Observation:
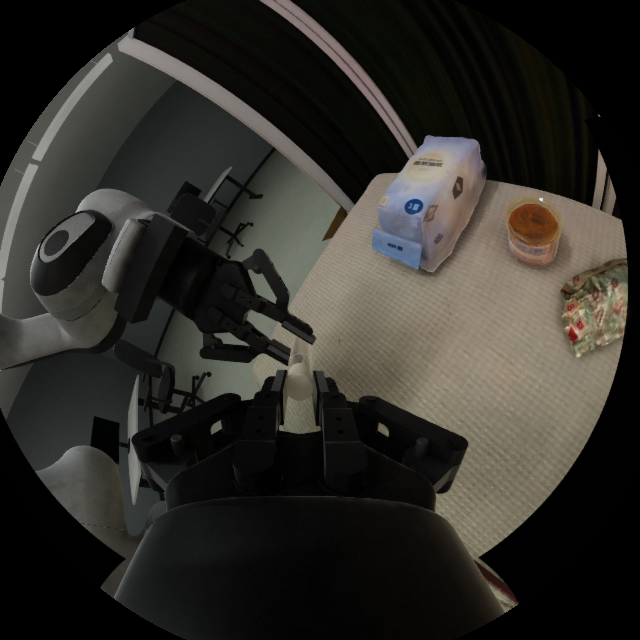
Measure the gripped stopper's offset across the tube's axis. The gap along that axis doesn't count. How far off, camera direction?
2.4 mm too far from the camera.
